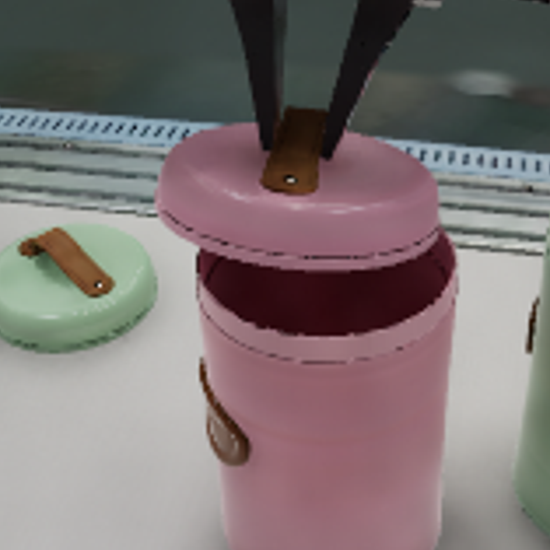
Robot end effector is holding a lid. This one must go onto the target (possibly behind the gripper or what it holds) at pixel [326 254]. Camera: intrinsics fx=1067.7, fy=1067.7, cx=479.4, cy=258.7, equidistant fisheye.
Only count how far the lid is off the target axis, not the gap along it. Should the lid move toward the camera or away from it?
toward
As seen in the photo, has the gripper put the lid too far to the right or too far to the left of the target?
It has put it too far to the left.
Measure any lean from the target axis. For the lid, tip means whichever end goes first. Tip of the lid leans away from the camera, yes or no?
No
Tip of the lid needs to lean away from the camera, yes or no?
Yes
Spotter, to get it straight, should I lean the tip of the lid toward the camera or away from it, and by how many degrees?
Away from the camera, 12.1°
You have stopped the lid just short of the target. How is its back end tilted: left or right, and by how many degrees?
Right, 6.6°
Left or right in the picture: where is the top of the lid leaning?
Right
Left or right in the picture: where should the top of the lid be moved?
Left
